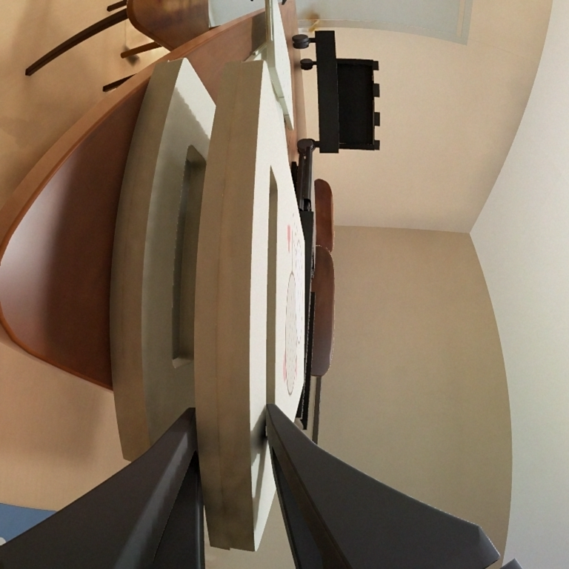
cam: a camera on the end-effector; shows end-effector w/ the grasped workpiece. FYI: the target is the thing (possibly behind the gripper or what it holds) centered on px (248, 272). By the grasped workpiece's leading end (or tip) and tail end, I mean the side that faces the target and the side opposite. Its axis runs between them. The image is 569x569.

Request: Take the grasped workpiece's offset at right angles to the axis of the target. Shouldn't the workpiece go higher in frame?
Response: Yes

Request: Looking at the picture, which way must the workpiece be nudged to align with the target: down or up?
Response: Up

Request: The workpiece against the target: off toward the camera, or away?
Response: toward the camera

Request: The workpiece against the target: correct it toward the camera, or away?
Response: away

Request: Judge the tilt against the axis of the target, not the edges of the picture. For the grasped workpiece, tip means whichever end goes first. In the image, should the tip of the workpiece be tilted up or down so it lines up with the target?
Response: up

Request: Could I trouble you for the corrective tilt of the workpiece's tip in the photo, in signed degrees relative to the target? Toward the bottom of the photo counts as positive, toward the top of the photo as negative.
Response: -2°

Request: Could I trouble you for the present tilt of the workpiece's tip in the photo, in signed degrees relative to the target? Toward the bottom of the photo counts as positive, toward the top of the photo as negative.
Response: +2°
